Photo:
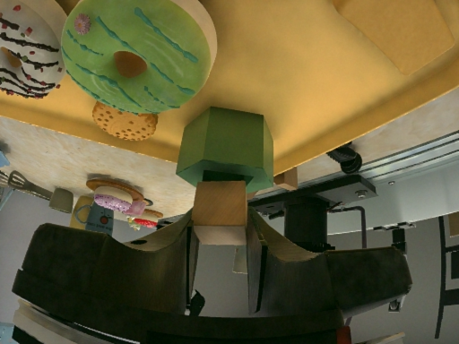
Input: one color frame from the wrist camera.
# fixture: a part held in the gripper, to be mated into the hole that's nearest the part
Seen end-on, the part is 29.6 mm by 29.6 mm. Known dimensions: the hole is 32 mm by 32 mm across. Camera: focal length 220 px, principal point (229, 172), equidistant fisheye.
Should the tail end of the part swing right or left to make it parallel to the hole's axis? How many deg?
1° left
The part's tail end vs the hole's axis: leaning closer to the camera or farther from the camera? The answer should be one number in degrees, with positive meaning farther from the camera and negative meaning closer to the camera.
-18
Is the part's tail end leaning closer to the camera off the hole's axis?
yes
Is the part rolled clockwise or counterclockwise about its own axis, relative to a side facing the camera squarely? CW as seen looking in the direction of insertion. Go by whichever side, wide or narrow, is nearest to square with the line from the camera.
counterclockwise
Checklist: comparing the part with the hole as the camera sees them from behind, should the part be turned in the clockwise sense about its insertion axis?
Yes
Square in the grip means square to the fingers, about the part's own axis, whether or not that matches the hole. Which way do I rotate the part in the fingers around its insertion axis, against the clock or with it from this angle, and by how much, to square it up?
With the clock, 8°
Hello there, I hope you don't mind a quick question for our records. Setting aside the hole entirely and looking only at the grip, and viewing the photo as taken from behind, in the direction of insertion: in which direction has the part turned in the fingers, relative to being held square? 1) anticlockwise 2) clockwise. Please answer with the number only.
1
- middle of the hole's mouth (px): (225, 181)
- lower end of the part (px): (223, 194)
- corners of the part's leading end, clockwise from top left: (196, 181), (245, 180), (247, 205), (205, 206)
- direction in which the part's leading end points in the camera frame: [0.05, -0.77, 0.64]
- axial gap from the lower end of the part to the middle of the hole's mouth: 10.7 mm
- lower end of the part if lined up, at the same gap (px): (224, 196)
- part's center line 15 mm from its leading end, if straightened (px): (221, 217)
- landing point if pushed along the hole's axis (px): (225, 178)
